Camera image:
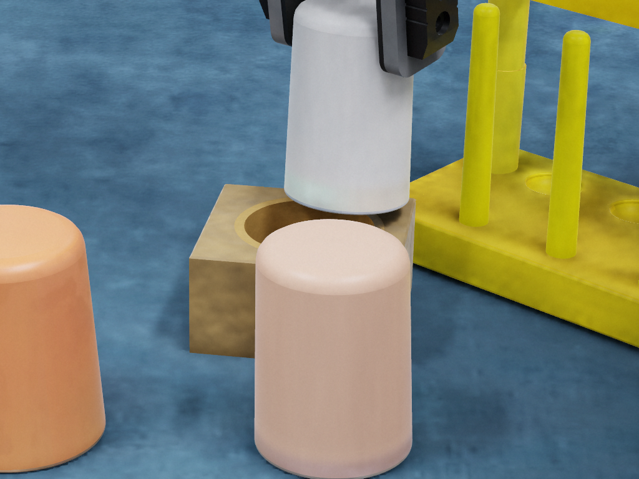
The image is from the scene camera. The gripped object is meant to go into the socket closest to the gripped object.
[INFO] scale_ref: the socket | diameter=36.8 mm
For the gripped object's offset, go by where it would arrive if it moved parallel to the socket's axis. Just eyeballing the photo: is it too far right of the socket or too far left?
It's too far right.

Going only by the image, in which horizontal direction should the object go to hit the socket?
Leftward

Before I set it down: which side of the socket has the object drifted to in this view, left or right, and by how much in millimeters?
Right, 10.3 millimeters

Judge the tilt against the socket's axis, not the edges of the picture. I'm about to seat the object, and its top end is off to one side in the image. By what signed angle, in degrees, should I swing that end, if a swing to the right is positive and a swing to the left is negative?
-3°

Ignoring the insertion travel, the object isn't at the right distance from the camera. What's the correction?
Bring it closer to the camera.

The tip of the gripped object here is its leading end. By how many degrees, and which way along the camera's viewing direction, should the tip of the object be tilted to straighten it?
4° away from the camera

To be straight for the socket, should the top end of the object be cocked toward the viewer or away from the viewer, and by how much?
Toward the viewer, 4°

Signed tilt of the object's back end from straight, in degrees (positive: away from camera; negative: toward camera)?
+4°
